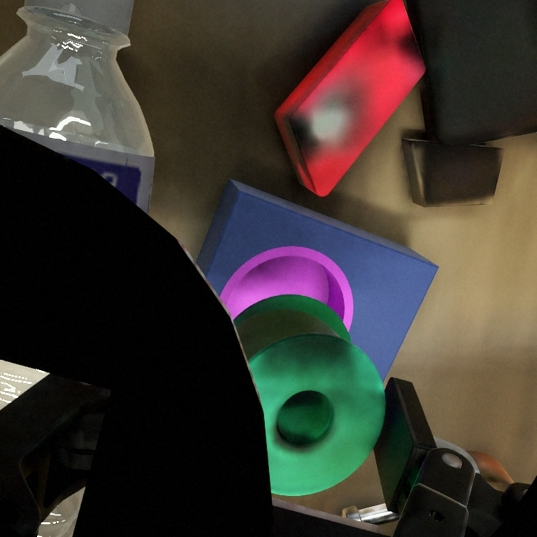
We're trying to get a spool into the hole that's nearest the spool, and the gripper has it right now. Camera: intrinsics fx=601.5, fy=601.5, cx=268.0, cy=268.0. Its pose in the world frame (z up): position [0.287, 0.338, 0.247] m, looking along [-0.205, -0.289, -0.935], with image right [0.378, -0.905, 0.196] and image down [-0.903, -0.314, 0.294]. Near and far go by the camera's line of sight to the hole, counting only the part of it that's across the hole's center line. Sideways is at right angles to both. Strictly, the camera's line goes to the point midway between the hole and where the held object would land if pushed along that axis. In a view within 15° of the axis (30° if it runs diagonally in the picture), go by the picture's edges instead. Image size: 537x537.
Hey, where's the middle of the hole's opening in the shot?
(284, 317)

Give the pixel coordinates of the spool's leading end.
(283, 363)

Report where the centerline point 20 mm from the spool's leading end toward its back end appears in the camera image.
(296, 390)

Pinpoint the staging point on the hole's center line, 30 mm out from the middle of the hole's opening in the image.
(303, 348)

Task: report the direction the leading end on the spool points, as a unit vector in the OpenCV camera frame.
[-0.16, -0.27, 0.95]

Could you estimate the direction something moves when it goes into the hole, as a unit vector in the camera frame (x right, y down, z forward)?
[-0.20, -0.29, 0.94]

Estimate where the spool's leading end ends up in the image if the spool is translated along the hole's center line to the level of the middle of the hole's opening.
(263, 322)

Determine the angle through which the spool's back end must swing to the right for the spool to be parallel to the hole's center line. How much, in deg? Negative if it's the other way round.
1

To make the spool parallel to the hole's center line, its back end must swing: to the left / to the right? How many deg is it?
1 degree right

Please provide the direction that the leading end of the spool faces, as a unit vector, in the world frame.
[-0.01, -0.04, -1.00]

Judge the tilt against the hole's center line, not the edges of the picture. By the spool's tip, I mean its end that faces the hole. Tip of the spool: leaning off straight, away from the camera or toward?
Away

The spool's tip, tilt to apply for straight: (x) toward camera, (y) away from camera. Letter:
x

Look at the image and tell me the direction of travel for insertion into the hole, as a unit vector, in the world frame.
[0.00, 0.00, -1.00]

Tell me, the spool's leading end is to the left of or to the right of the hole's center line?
left

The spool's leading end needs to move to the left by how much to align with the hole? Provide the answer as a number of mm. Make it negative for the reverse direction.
-8.5

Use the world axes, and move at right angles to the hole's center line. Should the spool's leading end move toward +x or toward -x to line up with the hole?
+x
